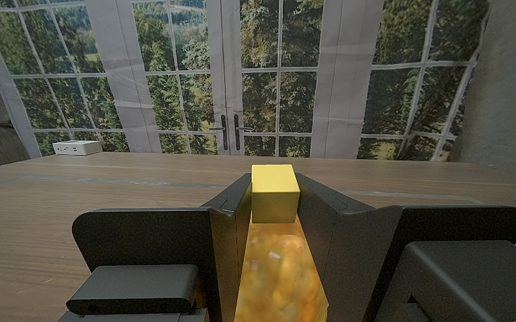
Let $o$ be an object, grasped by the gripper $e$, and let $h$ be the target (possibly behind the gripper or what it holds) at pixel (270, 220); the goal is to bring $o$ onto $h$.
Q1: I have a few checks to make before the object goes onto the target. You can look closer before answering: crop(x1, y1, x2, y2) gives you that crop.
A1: crop(230, 160, 330, 260)
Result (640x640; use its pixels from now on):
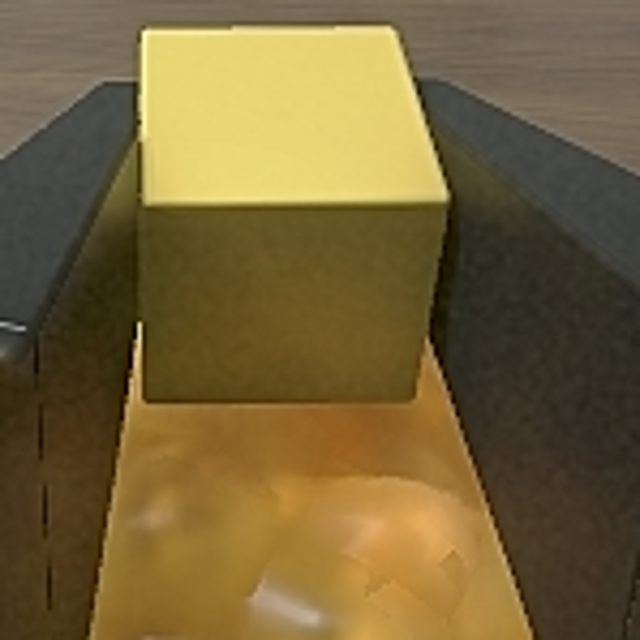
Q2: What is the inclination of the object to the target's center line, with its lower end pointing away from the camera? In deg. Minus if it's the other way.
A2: +15
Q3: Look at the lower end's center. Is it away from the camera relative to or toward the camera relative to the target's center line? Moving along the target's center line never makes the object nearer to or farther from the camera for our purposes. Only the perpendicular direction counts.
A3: away
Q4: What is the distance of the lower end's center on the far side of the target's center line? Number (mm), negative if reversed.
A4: +5.8
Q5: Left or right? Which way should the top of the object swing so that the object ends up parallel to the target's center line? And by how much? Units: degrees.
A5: left, 2 deg
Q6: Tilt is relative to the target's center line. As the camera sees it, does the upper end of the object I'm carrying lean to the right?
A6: Yes
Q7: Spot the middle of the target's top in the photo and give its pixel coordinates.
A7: [260, 386]
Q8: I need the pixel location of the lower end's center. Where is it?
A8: [268, 302]
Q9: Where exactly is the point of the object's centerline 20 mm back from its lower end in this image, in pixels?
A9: [278, 144]
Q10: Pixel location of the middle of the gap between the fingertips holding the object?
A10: [250, 133]
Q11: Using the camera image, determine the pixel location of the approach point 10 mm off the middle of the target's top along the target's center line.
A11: [261, 293]
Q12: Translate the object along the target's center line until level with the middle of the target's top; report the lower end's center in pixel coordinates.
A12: [267, 351]
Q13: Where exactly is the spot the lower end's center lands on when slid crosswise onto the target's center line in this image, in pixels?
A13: [260, 335]
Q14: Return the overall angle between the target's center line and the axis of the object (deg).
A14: 16 deg
